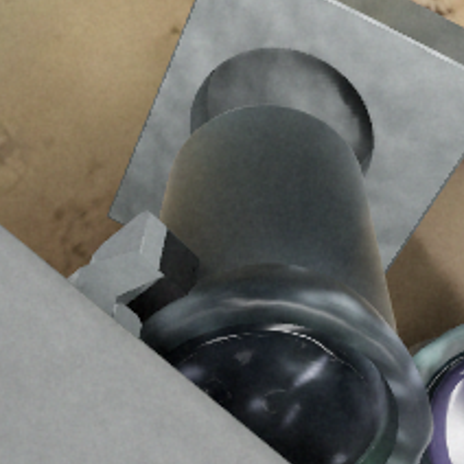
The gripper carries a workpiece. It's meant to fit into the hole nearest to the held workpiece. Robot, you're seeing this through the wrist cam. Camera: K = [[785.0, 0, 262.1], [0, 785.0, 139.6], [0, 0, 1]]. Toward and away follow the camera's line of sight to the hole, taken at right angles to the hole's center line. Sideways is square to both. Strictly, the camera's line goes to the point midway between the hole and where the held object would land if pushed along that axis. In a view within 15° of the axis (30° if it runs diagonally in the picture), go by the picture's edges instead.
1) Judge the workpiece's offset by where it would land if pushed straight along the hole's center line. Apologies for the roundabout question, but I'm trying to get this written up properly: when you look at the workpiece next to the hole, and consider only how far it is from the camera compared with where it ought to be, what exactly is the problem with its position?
It's too far from the camera
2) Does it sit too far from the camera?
Yes.
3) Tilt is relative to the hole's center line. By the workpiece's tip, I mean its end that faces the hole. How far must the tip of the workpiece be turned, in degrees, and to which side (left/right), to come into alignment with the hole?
12 degrees, right
